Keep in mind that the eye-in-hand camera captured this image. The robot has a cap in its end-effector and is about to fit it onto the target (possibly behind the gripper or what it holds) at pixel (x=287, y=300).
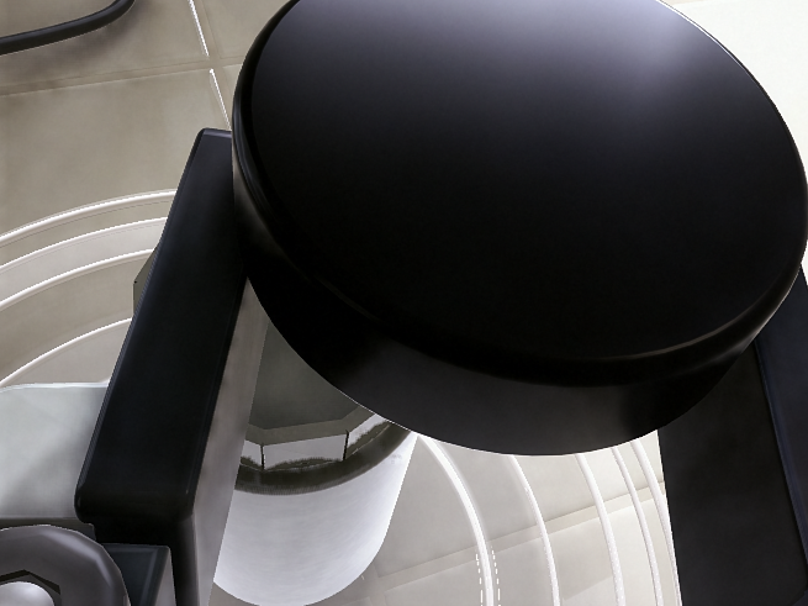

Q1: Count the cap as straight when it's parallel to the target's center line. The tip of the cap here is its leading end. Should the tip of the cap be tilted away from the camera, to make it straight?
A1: Yes
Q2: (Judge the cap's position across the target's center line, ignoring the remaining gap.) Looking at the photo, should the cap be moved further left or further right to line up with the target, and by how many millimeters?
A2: Further left, 20.8 mm
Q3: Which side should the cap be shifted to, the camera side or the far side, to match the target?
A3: The far side, 11.6 mm.
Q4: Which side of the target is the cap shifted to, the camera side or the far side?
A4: The camera side, 11.6 mm.
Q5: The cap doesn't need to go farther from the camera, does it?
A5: Yes, it does.
